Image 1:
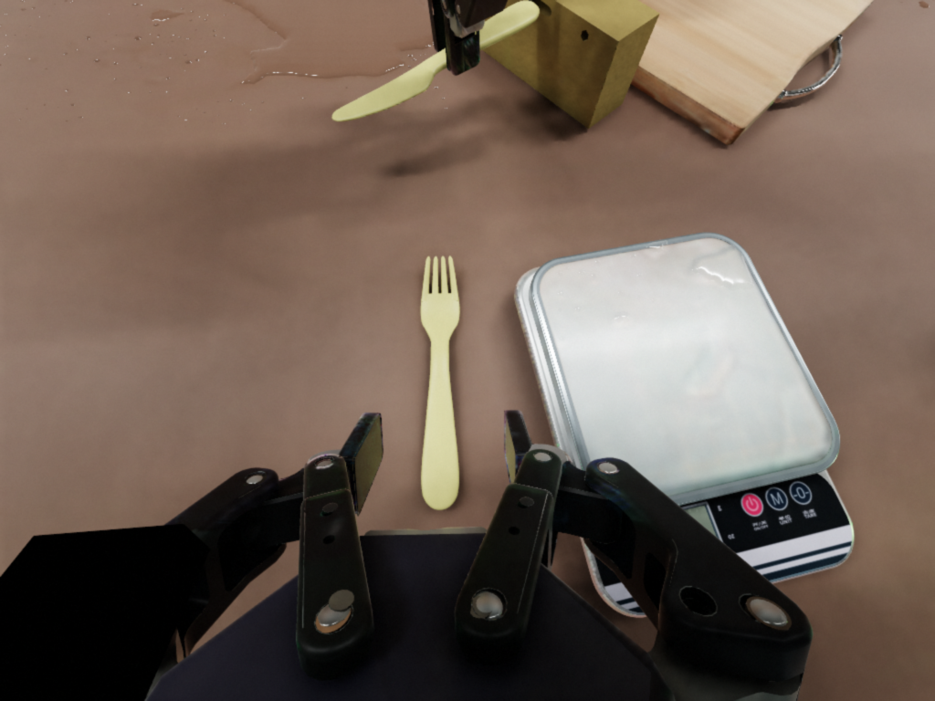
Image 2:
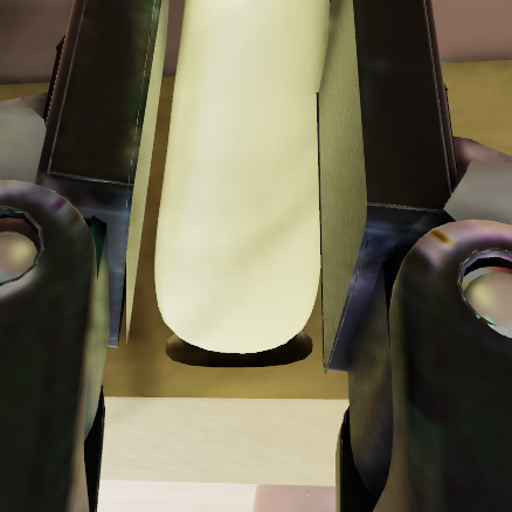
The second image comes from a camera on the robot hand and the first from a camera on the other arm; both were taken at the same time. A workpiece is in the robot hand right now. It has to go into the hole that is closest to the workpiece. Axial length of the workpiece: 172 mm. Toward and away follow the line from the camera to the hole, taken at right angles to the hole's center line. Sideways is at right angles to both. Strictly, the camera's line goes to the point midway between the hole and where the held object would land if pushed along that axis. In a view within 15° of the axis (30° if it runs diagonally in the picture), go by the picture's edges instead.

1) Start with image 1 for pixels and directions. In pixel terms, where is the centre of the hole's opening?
(539, 6)

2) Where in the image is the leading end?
(536, 6)

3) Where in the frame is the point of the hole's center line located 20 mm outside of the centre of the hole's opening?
(520, 17)

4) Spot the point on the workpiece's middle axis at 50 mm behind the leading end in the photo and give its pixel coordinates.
(479, 38)

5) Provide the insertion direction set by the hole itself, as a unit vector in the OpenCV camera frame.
[0.74, -0.63, 0.23]

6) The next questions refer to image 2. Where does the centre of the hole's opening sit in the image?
(238, 346)

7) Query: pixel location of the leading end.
(230, 345)

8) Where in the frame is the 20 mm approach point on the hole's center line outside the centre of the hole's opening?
(223, 289)

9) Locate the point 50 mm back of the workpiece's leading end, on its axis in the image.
(250, 132)

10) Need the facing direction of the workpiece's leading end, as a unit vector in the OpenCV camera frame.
[0.00, 0.72, 0.70]

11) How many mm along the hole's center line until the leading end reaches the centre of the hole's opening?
4.5 mm

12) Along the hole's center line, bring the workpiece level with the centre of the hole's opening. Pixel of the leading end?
(233, 357)

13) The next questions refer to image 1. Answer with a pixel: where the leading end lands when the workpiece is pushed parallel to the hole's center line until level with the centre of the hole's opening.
(540, 3)

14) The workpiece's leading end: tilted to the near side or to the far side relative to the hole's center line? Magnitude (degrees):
Near side, 11°

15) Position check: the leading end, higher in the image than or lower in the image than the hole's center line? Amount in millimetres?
Higher, 1.0 mm

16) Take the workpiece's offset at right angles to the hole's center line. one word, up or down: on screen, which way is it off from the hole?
up

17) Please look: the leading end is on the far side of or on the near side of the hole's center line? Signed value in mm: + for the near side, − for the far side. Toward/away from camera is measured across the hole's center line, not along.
+1.7

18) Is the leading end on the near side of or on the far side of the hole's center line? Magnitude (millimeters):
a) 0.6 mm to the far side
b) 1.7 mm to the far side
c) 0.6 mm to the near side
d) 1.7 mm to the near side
d

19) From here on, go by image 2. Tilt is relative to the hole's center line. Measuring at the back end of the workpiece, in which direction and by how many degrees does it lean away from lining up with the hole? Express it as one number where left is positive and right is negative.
-10°

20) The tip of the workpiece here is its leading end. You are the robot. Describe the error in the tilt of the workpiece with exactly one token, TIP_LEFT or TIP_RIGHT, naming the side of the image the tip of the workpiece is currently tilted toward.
TIP_LEFT
